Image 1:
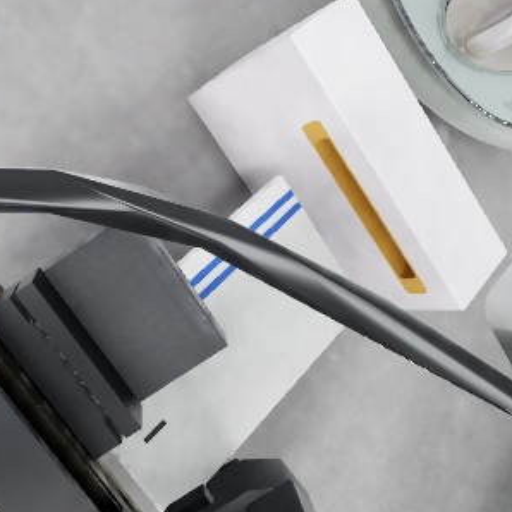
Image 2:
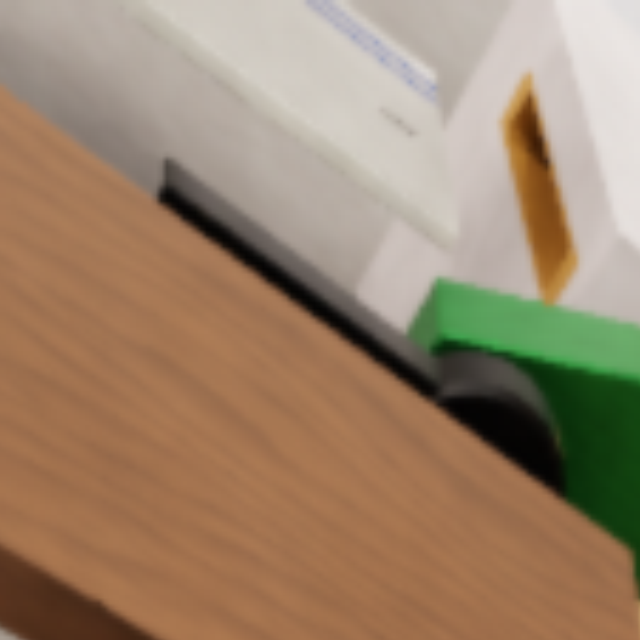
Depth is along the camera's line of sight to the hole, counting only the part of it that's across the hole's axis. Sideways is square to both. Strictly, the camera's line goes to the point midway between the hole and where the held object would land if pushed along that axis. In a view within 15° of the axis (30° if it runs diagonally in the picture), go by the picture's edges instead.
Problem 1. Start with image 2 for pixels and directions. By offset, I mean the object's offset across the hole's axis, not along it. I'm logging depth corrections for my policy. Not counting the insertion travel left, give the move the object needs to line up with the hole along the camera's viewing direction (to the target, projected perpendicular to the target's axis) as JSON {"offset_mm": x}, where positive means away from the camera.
{"offset_mm": -2.7}

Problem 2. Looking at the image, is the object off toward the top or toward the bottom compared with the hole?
It's off toward the bottom of the image.

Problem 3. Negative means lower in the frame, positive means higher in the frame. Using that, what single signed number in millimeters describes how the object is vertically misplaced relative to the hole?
-6.3 mm
